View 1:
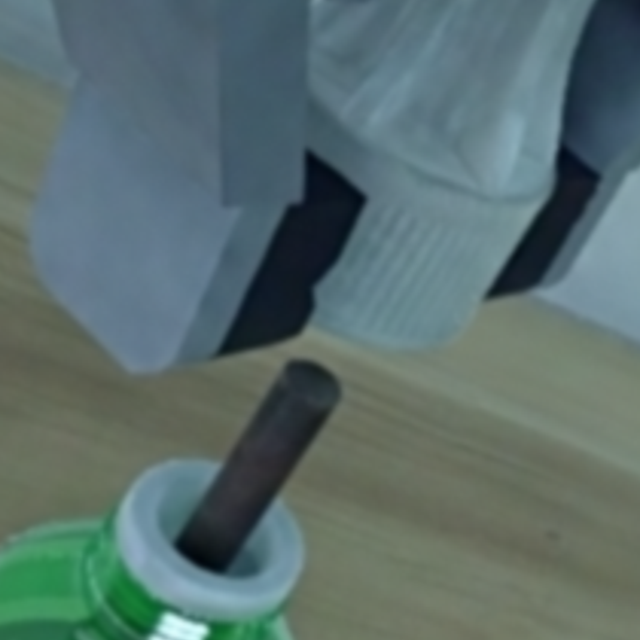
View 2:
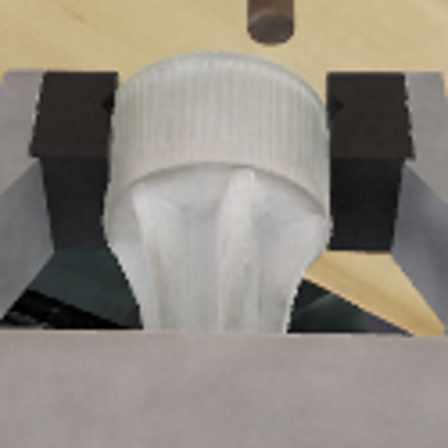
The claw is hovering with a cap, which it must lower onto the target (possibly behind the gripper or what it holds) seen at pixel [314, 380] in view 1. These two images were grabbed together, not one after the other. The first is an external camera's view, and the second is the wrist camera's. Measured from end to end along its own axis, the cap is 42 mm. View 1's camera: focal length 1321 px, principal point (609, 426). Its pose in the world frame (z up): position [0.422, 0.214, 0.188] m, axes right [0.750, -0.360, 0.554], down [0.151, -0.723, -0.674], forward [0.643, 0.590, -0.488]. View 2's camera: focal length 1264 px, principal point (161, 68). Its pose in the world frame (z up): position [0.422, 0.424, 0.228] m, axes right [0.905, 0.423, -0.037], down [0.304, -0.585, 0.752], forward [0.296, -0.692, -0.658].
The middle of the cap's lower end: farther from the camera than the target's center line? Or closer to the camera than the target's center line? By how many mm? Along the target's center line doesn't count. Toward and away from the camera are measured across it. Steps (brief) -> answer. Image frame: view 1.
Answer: View 1: leading end at (333, 246), target at (314, 380)
View 2: leading end at (217, 122), target at (271, 30)
Let g be the gap along the axis, d the offset away from view 1's camera, and s the offset to the right in view 1
s ≈ -5.2 mm
In view 1 it looks 11.6 mm out along the axis: 0.82 g + 0.57 d + 0.01 s = 11.6
In view 2 it looks -7.3 mm across the axis (right is positive): 0.89 d + 0.46 s = -7.3
Solving: g = 18.0 mm, d = -5.5 mm
So: 5.5 mm closer
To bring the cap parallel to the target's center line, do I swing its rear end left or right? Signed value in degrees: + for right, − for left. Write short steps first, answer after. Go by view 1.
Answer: Leading end at (333, 246)
20 mm back along its center line: (436, 73)
If it were straight, that would be at (438, 75)
The difference has a component of 2.4 px left
At about 11.95 px/mm, that's 2.4 / 11.95 = 0.2 mm
Its rear end leans asin(0.2 / 20) = 1° that way, so its leading end points right
So: 1
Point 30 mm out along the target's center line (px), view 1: (456, 158)
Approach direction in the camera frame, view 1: [-0.55, 0.67, 0.49]
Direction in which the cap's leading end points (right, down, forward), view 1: [-0.55, 0.68, 0.49]
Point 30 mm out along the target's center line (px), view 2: (275, 206)
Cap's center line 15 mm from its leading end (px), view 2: (216, 217)
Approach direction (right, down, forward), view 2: [0.04, -0.75, 0.66]
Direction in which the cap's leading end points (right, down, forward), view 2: [0.04, -0.75, 0.67]
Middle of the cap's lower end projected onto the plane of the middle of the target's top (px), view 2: (218, 22)
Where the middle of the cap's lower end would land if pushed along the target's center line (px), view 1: (252, 379)
